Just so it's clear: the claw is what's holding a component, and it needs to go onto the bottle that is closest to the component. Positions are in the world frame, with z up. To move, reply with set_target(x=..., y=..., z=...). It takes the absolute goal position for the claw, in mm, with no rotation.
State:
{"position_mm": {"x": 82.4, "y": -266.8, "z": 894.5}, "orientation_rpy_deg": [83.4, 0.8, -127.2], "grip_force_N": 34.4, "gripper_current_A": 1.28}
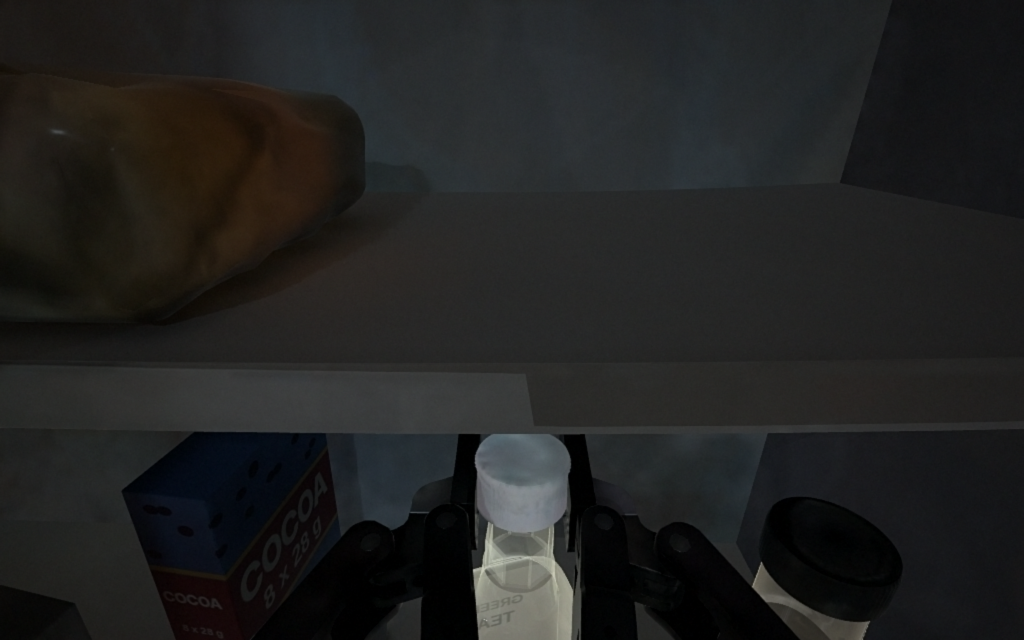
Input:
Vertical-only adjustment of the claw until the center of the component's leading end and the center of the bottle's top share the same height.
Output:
set_target(x=82.4, y=-266.8, z=875.0)

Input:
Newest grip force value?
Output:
34.4 N
